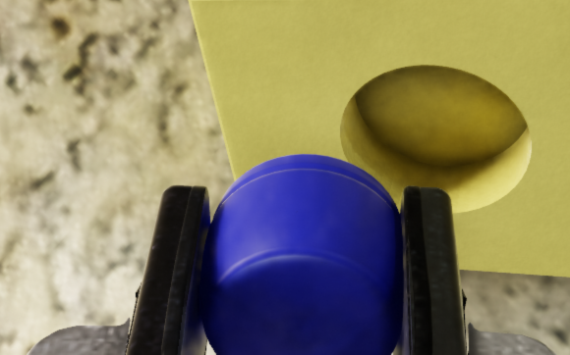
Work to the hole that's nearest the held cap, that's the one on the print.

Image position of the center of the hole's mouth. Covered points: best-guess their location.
(433, 143)
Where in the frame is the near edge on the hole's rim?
(456, 68)
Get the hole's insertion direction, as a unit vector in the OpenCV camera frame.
[0.23, -0.61, 0.76]
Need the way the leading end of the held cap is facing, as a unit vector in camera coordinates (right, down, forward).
[0.05, -0.51, 0.86]
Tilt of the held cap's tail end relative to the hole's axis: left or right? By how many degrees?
right, 9°
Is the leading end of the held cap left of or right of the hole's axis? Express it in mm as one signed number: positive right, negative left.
-17.0
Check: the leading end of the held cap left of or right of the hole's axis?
left
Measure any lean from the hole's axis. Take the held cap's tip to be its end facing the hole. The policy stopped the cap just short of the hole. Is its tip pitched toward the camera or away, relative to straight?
Its tip is pitched away from the camera.
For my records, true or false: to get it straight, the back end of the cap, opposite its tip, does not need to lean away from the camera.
False
